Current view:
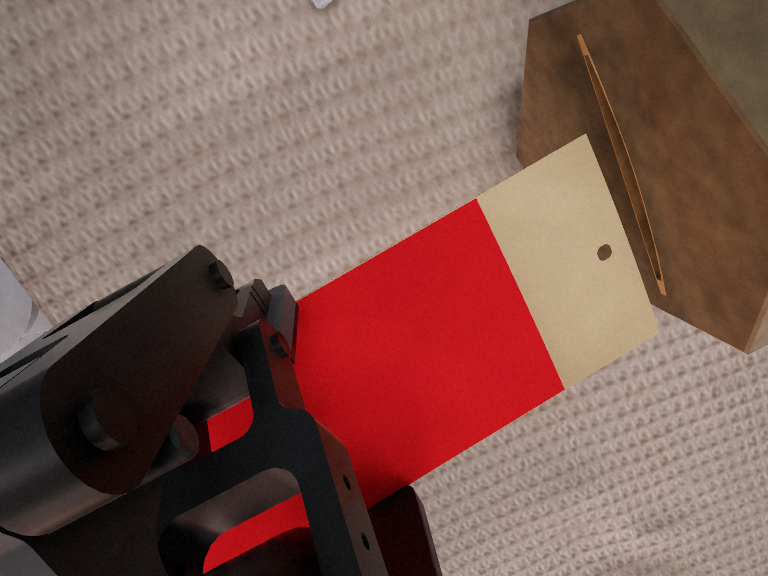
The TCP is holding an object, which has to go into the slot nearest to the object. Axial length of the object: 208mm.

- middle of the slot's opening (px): x=629, y=176
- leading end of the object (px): x=627, y=239
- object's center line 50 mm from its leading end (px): x=484, y=324
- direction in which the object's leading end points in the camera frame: [0.86, -0.50, 0.06]
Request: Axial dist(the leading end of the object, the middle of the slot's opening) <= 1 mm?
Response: no
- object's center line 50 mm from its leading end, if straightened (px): x=479, y=318
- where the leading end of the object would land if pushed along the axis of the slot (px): x=653, y=226
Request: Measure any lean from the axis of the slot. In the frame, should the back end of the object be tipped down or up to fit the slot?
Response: up
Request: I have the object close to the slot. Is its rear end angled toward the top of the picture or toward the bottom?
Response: Bottom
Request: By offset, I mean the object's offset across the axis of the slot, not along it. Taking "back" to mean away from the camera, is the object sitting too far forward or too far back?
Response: too far back
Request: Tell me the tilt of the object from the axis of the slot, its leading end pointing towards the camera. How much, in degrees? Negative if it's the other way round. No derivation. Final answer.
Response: -3.0
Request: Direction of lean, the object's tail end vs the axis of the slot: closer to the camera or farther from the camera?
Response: closer
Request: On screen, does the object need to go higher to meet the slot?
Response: Yes
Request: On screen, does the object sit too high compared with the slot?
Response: No
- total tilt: 3.9°
